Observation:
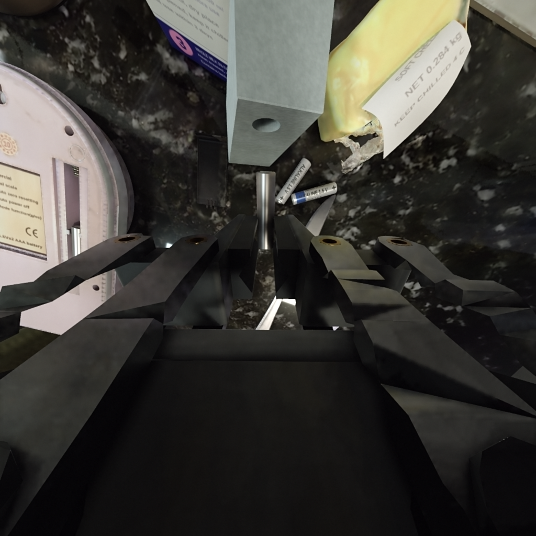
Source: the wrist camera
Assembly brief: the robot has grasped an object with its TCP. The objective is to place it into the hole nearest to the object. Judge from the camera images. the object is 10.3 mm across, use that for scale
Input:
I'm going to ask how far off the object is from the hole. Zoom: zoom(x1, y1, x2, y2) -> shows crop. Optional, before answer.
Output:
zoom(170, 70, 380, 280)
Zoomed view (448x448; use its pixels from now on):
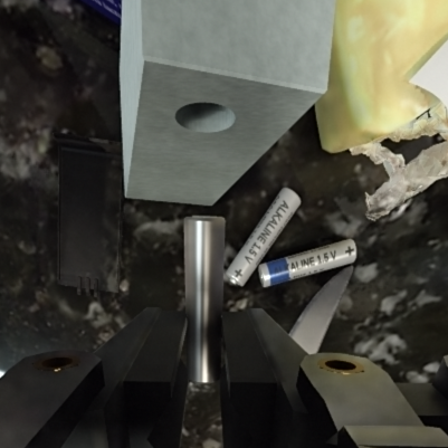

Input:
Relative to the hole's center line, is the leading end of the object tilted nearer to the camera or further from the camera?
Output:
nearer

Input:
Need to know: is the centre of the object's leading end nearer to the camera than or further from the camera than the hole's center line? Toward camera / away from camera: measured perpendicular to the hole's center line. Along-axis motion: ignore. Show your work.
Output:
Leading end at x=204, y=216, hole at x=205, y=118
Gap along the axis ≈ 22.9 mm
Pushed straight in, it lands at x=206, y=104
Its miss has a component of 14.4 px nearer to the camera
Scale that way ≈ 2.17 px/mm
Offset = 14.4 / 2.17 = 6.6 mm
Final answer: nearer

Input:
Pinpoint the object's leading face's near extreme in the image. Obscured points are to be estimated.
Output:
x=204, y=216

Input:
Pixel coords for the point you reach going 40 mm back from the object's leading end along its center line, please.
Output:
x=204, y=367

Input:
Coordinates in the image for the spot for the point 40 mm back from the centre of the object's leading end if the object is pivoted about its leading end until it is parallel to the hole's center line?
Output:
x=202, y=375
